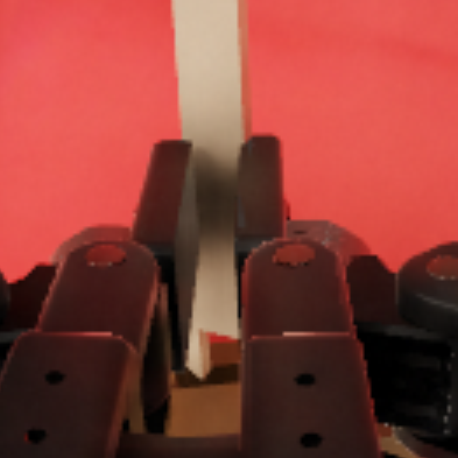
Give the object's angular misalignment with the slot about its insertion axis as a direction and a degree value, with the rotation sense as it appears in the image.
clockwise 21 deg
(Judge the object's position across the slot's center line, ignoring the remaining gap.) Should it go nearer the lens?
No
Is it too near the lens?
Yes
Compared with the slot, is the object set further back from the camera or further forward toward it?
Further forward
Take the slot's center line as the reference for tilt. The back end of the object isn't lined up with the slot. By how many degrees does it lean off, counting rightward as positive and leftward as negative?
+8°
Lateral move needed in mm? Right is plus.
1 mm
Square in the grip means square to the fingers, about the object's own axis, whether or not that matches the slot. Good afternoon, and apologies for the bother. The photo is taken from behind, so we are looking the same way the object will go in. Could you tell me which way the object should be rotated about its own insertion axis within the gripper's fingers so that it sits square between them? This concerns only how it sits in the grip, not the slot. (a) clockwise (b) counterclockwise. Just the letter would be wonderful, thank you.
b
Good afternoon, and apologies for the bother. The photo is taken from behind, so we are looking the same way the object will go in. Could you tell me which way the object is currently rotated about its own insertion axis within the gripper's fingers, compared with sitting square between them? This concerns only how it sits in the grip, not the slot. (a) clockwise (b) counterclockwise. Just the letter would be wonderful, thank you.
a
